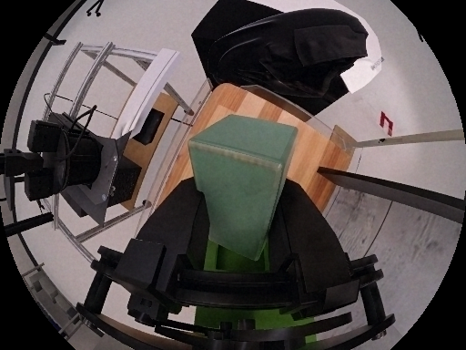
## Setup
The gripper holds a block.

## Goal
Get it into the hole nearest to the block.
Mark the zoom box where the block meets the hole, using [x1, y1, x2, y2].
[150, 100, 370, 320]
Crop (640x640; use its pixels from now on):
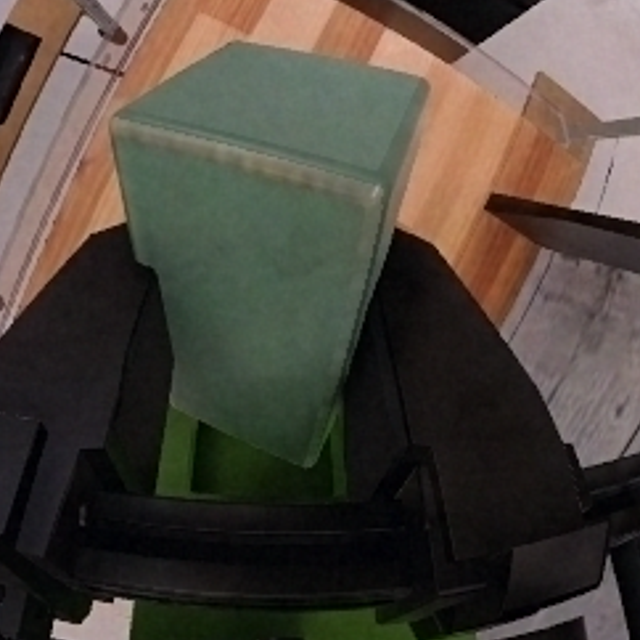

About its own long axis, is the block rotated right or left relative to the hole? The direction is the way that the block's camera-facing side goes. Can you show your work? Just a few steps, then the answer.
Across its leading end, its midline runs from [206, 355] to [339, 411]
Matched to the hole, that would run from [196, 381] to [343, 383]
So it's rolled about 25° left
Final answer: Left

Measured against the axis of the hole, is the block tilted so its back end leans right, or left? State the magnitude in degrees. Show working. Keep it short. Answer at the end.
Leading end at [270, 383]
50 mm back along its center line: [284, 171]
If it were straight, that would be at [292, 162]
The difference has a component of 6.2 px left
At about 7.83 px/mm, that's 6.2 / 7.83 = 0.8 mm
Its back end leans asin(0.8 / 50) = 1° that way, so its leading end points right
Final answer: Left, 1°

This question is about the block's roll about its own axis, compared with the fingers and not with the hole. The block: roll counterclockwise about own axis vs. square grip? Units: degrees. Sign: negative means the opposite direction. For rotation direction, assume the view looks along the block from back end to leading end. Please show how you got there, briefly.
Across its leading end, its midline runs from [206, 355] to [339, 411]
Square in the fingers, that would run from [196, 380] to [343, 384]
So it's rolled about 25° clockwise
Final answer: -25
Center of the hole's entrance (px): [266, 429]
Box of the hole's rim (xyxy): [184, 368, 344, 495]
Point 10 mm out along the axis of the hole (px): [268, 408]
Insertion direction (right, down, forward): [-0.01, 0.80, 0.59]
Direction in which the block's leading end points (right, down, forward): [0.01, 0.78, 0.63]
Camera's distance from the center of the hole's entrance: 11.3 cm
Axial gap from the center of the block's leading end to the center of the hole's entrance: 19.4 mm
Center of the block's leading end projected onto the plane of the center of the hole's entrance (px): [265, 428]
